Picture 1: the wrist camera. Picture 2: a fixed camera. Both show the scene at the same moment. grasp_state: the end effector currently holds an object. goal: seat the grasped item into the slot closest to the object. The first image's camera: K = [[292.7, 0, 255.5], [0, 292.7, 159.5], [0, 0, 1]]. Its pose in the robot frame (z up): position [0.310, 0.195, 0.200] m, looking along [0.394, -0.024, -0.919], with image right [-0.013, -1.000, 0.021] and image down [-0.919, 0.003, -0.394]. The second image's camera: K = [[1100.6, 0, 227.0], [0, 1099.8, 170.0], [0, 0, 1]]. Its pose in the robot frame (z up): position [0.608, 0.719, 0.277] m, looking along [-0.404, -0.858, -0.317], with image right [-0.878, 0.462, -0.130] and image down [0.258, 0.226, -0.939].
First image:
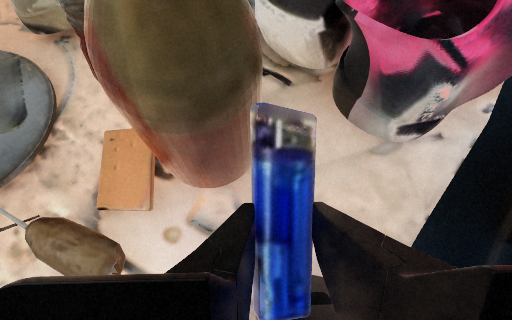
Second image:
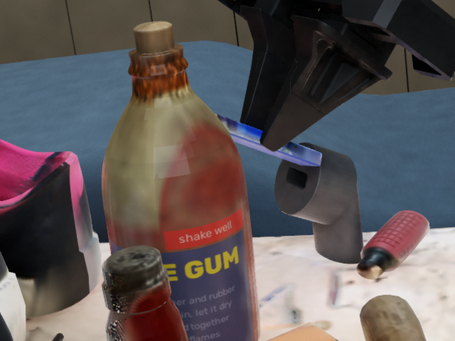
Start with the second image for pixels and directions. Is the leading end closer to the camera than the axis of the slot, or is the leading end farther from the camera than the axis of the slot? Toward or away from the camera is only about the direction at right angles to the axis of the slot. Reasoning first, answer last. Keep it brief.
The second image: leading end at (312, 159), slot at (296, 178)
The first image: leading end at (281, 315), slot at (305, 298)
Let g be the gap along the axis, d the offset away from the second image's camera, and s the offset downward in the second image
s ≈ -13.4 mm
In the second image it looks -5.9 mm out along the axis: 0.82 g + 0.57 d + 0.01 s = -5.9
In the first image it looks -9.3 mm across the axis (right is positive): 0.97 d - 0.26 s = -9.3
Solving: g = 2.1 mm, d = -13.2 mm
=> Closer

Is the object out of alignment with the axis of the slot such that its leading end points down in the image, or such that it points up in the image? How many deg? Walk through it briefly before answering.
Leading end at (312, 159)
50 mm back along its center line: (244, 134)
If it were straight, that would be at (243, 138)
The difference has a component of 3.8 px up in the image
At about 1.76 px/mm, that's 3.8 / 1.76 = 2.2 mm
Its tail end leans asin(2.2 / 50) = 3° that way, so its leading end points down in the image
=> 3° down

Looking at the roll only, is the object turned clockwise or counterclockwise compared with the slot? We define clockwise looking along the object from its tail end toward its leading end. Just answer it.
Counterclockwise

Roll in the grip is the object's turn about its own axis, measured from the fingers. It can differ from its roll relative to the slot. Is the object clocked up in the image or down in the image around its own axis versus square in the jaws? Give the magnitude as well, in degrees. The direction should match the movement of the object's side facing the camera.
11° up
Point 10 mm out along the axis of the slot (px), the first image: (305, 277)
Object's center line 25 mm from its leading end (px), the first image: (282, 255)
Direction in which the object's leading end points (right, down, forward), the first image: [0.01, 0.99, 0.15]
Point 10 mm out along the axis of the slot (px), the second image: (283, 174)
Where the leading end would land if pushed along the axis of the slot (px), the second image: (315, 160)
